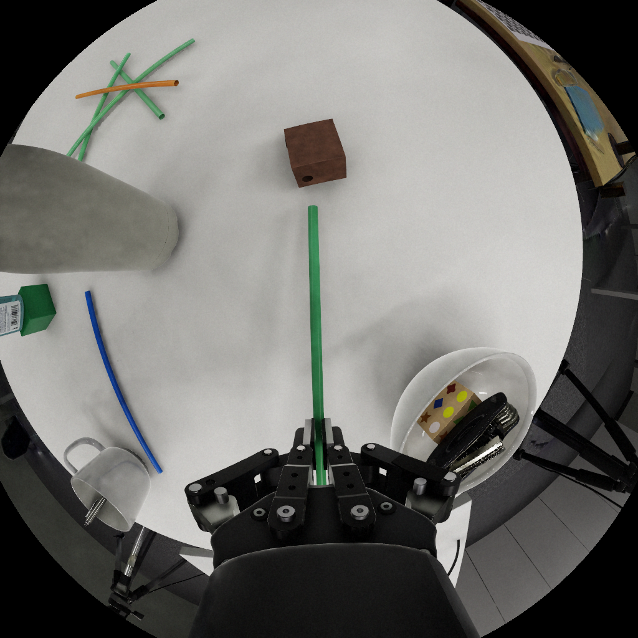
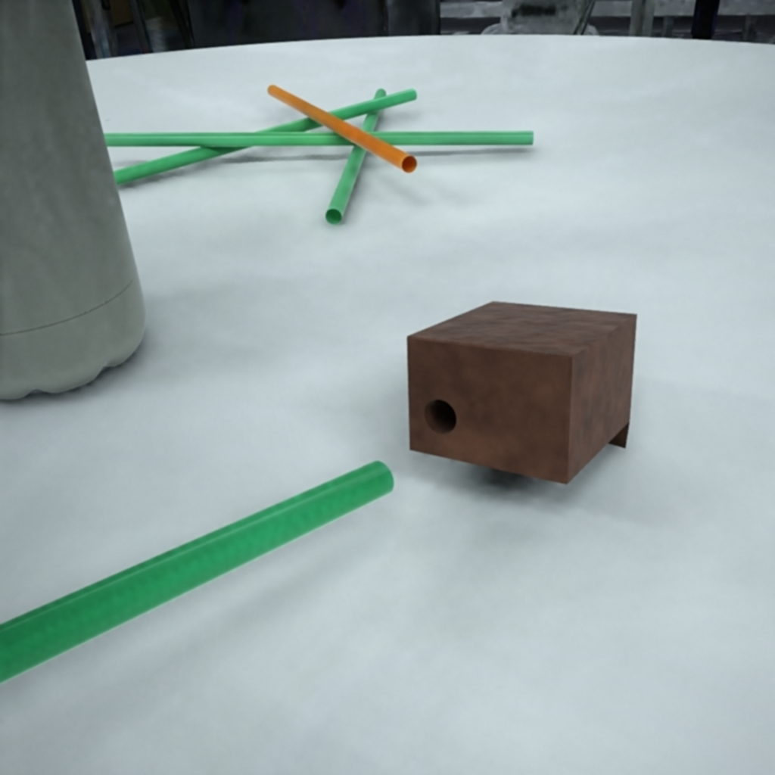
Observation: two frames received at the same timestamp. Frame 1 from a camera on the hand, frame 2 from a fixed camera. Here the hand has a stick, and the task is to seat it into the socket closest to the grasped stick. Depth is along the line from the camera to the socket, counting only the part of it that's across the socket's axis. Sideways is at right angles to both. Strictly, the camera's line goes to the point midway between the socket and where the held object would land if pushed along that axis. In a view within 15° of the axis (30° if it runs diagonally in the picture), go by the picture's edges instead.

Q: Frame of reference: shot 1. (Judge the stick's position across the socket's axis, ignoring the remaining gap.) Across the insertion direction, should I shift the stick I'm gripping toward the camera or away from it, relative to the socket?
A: I should shift it toward the camera.

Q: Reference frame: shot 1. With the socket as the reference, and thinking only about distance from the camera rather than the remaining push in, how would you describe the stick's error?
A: Further from the camera than the target

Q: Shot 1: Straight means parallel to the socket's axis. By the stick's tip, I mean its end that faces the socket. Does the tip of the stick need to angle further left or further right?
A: Further left

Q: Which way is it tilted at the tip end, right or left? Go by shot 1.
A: right

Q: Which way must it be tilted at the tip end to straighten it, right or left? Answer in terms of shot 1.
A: left
